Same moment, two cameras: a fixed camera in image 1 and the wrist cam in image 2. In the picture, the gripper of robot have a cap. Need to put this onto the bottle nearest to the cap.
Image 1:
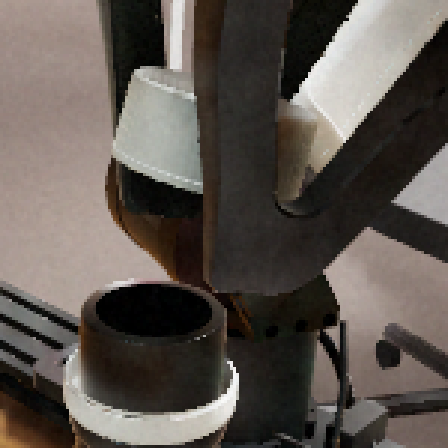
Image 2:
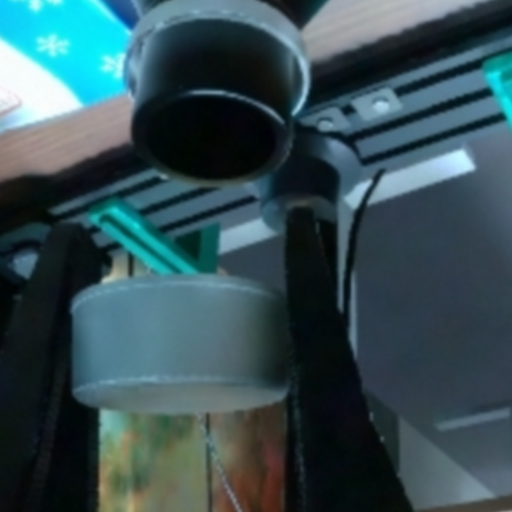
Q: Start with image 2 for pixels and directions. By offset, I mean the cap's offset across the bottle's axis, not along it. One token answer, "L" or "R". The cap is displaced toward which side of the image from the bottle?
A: L

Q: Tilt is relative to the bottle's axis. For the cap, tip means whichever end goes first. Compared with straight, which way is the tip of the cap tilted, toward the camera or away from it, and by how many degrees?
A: Toward the camera, 13°

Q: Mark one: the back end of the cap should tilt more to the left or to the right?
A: left

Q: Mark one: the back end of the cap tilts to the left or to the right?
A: right

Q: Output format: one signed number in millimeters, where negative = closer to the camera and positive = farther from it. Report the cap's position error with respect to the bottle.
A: 6.9

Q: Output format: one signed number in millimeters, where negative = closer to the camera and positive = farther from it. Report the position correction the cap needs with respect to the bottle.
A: -6.9

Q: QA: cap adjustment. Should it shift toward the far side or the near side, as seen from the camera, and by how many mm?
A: Near side, 6.9 mm
